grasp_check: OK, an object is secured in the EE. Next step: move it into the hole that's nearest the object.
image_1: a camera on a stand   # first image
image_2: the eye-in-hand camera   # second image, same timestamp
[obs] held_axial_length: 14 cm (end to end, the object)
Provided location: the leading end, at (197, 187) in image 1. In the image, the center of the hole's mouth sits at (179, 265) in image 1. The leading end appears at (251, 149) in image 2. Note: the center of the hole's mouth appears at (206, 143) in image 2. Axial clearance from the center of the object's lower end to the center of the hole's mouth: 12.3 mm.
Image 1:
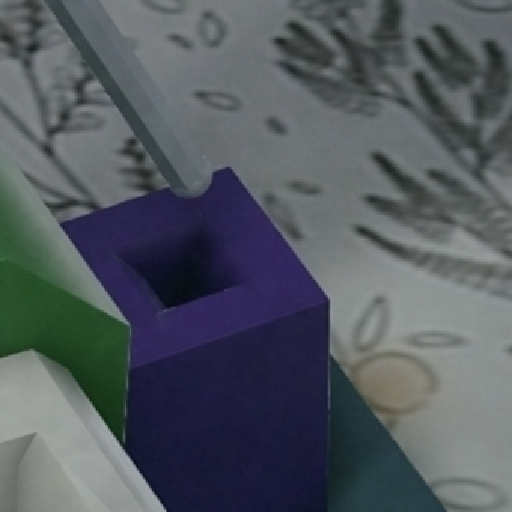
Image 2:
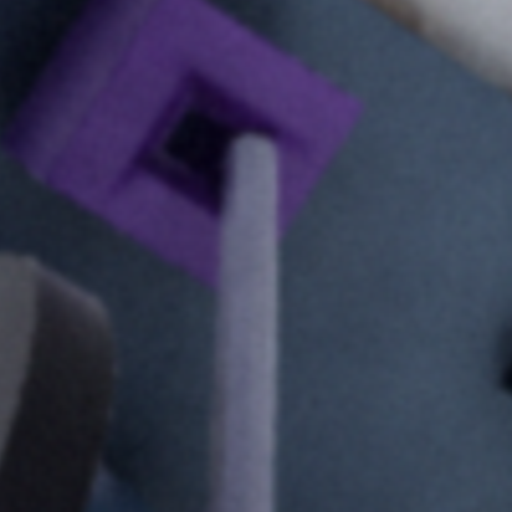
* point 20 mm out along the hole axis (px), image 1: (178, 135)
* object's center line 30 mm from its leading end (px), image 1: (94, 34)
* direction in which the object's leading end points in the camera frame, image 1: [0.42, 0.53, 0.74]
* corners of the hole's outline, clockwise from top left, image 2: (191, 72), (276, 127), (220, 214), (135, 160)
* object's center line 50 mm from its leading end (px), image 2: (243, 403)
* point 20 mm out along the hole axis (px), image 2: (249, 166)
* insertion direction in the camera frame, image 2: [-0.15, -0.17, 0.97]
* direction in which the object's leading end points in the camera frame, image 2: [0.09, -0.49, 0.87]
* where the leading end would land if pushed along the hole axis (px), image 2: (224, 135)
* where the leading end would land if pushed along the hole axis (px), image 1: (197, 267)

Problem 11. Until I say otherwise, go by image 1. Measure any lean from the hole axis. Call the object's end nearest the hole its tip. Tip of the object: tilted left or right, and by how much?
Right by 22°

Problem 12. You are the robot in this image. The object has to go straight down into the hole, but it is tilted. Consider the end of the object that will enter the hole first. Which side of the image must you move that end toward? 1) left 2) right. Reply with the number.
1

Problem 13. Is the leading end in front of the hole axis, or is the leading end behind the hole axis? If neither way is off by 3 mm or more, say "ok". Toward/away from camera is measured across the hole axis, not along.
ok

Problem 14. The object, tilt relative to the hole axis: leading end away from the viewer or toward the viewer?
away

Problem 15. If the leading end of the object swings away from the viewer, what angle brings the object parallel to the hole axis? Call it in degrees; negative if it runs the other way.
-10

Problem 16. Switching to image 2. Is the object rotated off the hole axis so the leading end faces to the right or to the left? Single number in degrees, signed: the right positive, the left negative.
13

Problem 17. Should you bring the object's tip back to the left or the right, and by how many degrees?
The left, 13°

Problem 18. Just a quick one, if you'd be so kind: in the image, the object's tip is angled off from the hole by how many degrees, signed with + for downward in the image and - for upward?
-20°

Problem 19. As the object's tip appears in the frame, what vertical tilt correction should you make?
Tip tilted down
